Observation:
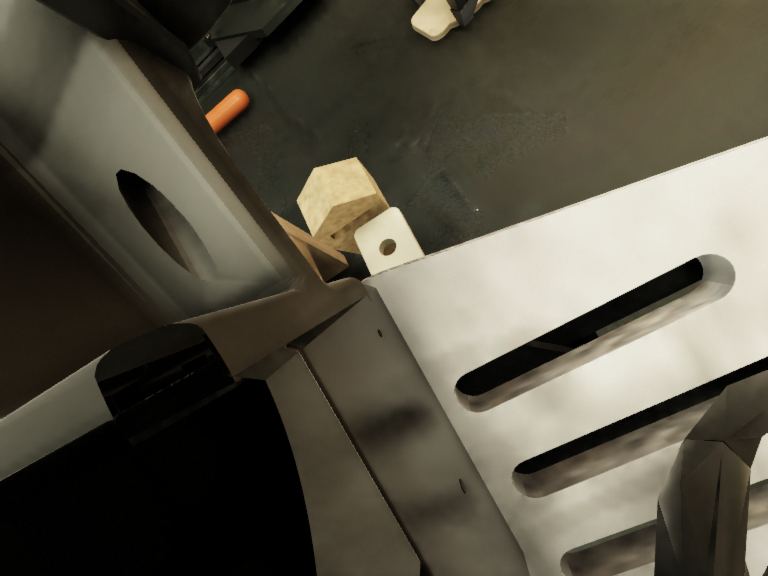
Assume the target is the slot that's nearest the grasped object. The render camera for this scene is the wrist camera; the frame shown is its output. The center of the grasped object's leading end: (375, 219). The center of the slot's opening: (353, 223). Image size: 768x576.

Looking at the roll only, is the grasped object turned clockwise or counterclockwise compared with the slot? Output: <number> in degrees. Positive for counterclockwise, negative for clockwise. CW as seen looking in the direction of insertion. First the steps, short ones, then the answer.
Across its leading end, its midline runs from (355, 232) to (395, 207)
Matched to the slot, that would run from (356, 232) to (395, 206)
So it's rolled about 1° clockwise
Final answer: -1
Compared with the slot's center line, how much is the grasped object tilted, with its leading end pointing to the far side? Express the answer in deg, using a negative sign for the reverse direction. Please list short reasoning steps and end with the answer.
If it were straight, the grasped object would be seen about 59° from end-on
It's seen about 54° from end-on
Its back end leans 59 - 54 = 5° to the near side, so its leading end points to the far side
Final answer: 5
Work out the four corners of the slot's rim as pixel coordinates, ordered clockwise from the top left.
(329, 236), (373, 206), (378, 211), (335, 240)
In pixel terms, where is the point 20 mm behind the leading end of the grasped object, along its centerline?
(388, 246)
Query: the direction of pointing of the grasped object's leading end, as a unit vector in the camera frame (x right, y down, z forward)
[-0.38, -0.83, 0.42]
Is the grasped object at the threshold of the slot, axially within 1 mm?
No
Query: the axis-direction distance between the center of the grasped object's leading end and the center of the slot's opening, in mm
4.7
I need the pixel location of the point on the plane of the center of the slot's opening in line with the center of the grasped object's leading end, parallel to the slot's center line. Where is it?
(372, 213)
